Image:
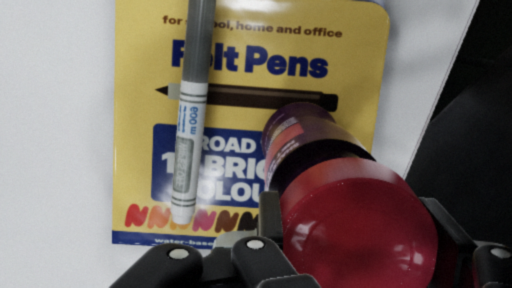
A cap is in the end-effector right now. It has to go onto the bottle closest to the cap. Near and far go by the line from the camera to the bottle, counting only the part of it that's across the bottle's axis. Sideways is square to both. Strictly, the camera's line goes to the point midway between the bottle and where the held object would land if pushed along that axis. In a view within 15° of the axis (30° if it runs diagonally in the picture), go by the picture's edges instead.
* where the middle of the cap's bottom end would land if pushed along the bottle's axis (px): [332, 199]
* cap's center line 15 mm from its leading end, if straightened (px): [356, 247]
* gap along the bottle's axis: 25 mm
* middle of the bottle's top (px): [332, 207]
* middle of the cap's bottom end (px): [346, 226]

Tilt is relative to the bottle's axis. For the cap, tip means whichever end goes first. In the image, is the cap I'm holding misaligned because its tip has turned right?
Yes
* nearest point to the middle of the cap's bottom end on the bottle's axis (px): [346, 235]

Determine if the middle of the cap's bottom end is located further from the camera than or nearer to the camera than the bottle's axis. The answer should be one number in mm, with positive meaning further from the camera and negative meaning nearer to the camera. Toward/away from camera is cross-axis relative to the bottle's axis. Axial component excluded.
-3

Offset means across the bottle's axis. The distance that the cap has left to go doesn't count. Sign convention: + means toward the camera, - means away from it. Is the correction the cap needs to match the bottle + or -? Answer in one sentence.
The correction is -.
